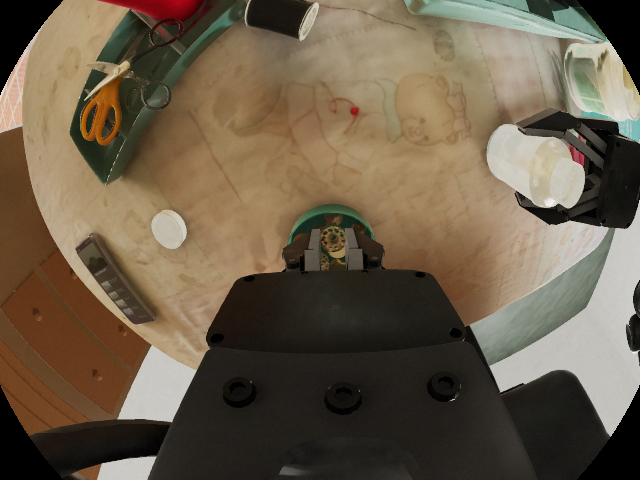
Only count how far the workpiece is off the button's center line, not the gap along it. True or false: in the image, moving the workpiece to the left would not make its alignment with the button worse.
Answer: False
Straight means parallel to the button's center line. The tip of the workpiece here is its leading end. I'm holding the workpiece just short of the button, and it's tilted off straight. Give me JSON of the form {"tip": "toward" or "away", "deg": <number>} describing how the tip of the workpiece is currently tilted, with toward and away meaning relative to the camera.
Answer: {"tip": "away", "deg": 15}
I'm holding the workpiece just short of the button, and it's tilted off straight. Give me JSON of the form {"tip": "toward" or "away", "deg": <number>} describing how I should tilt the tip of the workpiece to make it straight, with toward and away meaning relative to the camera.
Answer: {"tip": "toward", "deg": 15}
